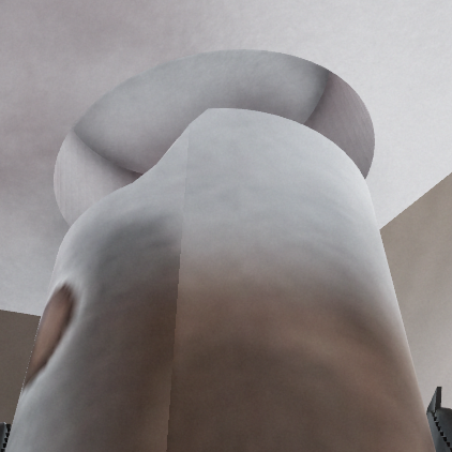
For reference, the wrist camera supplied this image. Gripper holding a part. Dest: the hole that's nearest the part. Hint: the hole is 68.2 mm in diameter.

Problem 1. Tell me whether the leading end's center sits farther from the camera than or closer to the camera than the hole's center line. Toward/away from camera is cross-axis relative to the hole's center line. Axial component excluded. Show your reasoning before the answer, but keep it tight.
Leading end at (222, 230), hole at (219, 182)
Gap along the axis ≈ 7.2 mm
Pushed straight in, it lands at (216, 204)
Its miss has a component of 21.1 px farther from the camera
Scale that way ≈ 2.92 px/mm
Offset = 21.1 / 2.92 = 7.2 mm
Answer: farther
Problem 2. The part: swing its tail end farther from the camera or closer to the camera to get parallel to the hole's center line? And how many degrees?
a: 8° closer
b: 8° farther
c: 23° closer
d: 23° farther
b
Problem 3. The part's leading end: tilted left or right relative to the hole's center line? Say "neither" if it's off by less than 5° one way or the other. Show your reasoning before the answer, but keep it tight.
Leading end at (222, 230)
30 mm back along its center line: (221, 353)
If it were straight, that would be at (249, 359)
The difference has a component of 25.7 px left
At about 5.52 px/mm, that's 25.7 / 5.52 = 4.7 mm
Its tail end leans asin(4.7 / 30) = 9° that way, so its leading end points right
Answer: right
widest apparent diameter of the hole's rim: 325 px
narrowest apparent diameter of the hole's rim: 216 px
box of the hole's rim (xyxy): [54, 49, 374, 272]
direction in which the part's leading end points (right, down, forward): [0.00, -0.69, 0.72]
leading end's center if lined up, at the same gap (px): (225, 208)
